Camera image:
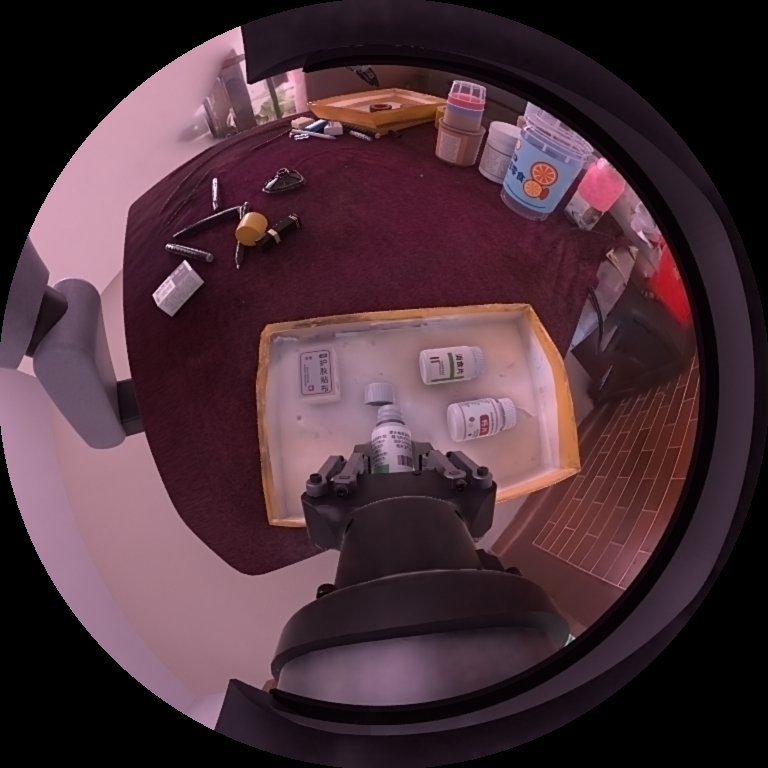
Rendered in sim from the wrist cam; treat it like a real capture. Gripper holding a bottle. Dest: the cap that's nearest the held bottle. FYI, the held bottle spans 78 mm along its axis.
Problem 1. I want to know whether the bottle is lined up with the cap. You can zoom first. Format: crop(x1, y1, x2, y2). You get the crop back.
crop(300, 380, 410, 490)
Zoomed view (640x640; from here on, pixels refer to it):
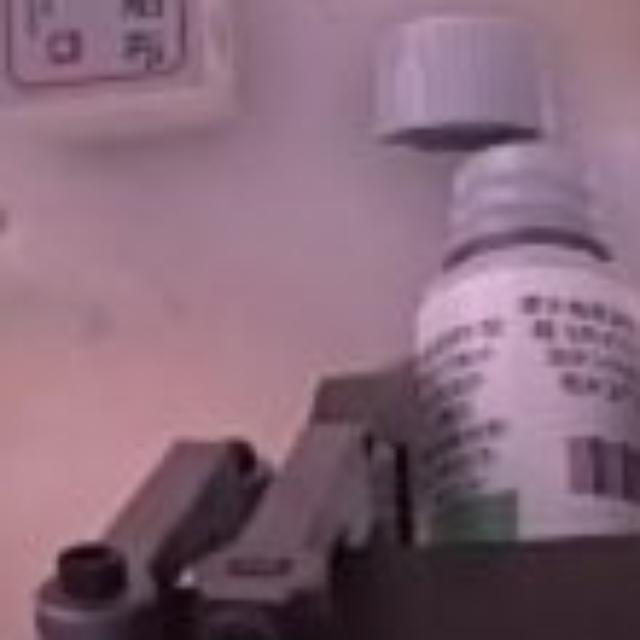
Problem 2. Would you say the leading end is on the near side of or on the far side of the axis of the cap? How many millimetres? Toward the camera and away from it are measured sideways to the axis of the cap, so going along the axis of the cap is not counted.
Can't tell exactly from this view: somewhere between 14.0 mm to the near side and 9.0 mm to the far side. A closer look or another angle would help.
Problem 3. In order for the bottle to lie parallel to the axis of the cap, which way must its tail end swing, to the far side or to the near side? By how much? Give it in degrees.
far side, 24 degrees
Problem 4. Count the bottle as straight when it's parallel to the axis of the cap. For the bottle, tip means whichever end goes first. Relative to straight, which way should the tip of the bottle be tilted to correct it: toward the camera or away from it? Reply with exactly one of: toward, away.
toward
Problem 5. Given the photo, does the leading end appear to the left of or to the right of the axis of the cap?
right
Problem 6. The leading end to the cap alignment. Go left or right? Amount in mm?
left, 9.2 mm
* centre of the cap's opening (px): (463, 137)
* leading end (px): (523, 180)
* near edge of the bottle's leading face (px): (523, 142)
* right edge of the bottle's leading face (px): (592, 177)
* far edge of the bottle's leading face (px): (523, 215)
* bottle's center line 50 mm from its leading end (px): (538, 482)
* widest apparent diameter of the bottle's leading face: 138 px
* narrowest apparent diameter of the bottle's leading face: 72 px
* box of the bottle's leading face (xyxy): [454, 142, 592, 215]
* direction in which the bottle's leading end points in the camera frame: [-0.03, -0.79, 0.61]
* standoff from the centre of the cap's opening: 8.1 mm
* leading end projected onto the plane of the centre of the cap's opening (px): (521, 128)
